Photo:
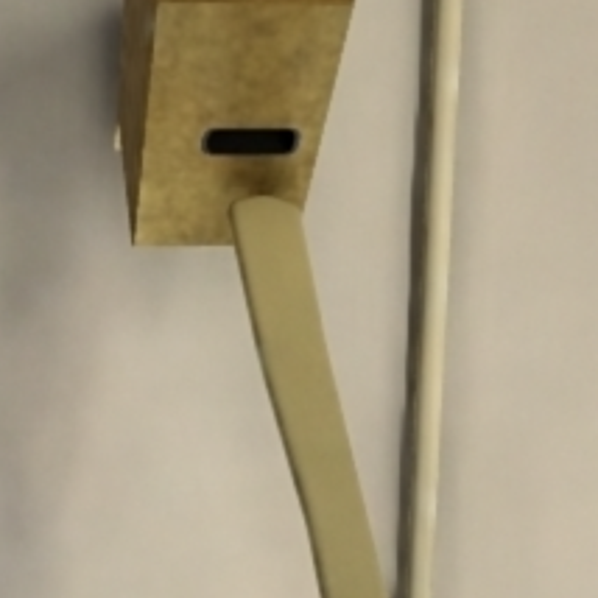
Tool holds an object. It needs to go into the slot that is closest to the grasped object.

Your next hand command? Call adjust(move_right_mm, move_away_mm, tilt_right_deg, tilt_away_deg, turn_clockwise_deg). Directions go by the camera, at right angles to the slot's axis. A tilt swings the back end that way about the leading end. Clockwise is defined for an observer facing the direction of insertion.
adjust(-0.2, -9.9, -1, 1, -6)
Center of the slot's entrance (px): (250, 141)
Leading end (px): (261, 199)
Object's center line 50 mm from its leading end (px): (306, 462)
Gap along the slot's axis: 2 mm
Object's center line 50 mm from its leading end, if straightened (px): (303, 466)
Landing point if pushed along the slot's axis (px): (259, 188)
